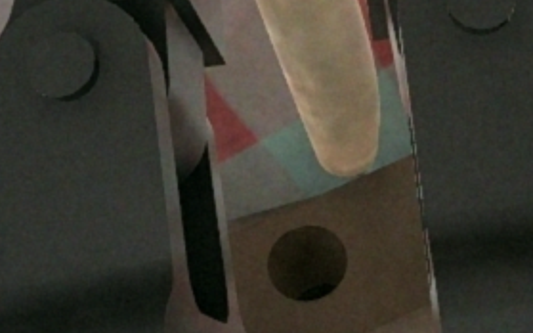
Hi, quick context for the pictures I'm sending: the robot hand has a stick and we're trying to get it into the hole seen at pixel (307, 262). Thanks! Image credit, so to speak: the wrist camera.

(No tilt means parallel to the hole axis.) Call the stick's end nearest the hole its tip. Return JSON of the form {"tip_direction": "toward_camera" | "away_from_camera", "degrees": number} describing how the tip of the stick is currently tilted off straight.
{"tip_direction": "away_from_camera", "degrees": 4}
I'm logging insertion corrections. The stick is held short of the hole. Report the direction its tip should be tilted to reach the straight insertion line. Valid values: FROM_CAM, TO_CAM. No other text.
TO_CAM
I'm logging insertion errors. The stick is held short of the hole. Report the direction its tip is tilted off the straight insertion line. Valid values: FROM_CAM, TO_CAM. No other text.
FROM_CAM
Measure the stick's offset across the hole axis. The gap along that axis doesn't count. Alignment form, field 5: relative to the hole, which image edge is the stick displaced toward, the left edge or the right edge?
Right edge
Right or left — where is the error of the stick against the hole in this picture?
Right
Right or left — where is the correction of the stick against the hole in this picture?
Left
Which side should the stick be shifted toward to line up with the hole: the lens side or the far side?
the lens side
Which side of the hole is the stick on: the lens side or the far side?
the far side
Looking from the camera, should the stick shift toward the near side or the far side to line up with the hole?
Near side
